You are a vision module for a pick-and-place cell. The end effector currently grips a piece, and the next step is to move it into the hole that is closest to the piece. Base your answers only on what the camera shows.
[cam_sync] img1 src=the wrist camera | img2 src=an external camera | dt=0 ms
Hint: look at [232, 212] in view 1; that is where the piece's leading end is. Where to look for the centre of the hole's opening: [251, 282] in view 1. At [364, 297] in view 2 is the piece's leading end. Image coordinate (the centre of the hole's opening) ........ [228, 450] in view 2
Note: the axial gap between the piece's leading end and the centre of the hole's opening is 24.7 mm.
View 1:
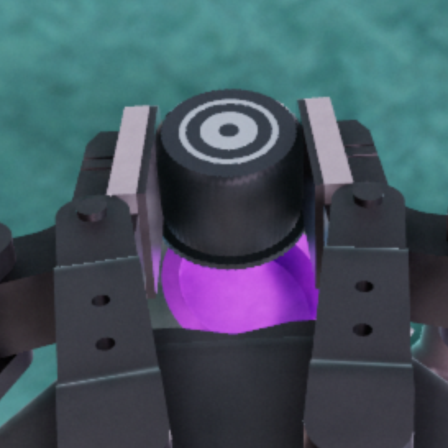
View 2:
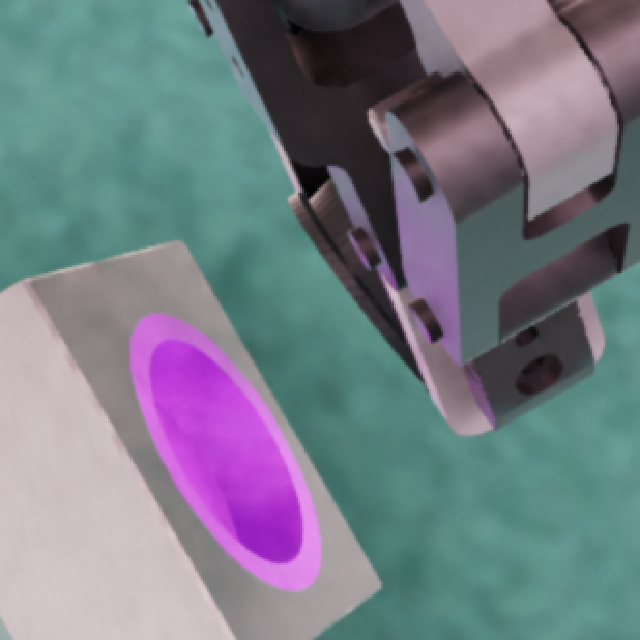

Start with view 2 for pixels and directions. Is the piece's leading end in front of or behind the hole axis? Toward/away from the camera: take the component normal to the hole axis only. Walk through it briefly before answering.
View 2: leading end at [364, 297], hole at [228, 450]
View 1: leading end at [232, 212], hole at [251, 282]
Let g be the gap along the axis, d the offset away from view 2's camera, and s the offset downward in view 2
s ≈ -7.8 mm
In view 2 it looks 24.8 mm out along the axis: 0.93 g + 0.37 d = 24.8
In view 1 it looks -8.7 mm across the axis (right is positive): -0.83 d + 0.56 s = -8.7
Solving: g = 24.6 mm, d = 5.2 mm
Answer: Behind
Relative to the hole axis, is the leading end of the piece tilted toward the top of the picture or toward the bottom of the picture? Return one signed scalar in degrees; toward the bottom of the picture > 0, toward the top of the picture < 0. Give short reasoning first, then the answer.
Leading end at [364, 297]
10 mm back along its center line: [427, 249]
If it were straight, that would be at [429, 257]
The difference has a component of 8.8 px toward the top of the picture
At about 7.95 px/mm, that's 8.8 / 7.95 = 1.1 mm
Its rear end leans asin(1.1 / 10) = 6° that way, so its leading end points toward the bottom of the picture
Answer: +6
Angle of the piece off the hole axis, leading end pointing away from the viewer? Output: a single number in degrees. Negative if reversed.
-13
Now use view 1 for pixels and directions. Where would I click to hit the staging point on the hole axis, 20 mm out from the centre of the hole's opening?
[271, 228]
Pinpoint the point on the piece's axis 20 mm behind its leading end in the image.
[229, 138]
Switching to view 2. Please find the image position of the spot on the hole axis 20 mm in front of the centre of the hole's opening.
[355, 375]
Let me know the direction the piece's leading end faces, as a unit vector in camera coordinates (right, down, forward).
[-0.79, 0.60, 0.15]
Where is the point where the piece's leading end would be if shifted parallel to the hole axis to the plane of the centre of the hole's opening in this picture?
[210, 391]
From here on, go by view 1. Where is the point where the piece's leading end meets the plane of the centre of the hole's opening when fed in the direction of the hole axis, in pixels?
[210, 280]
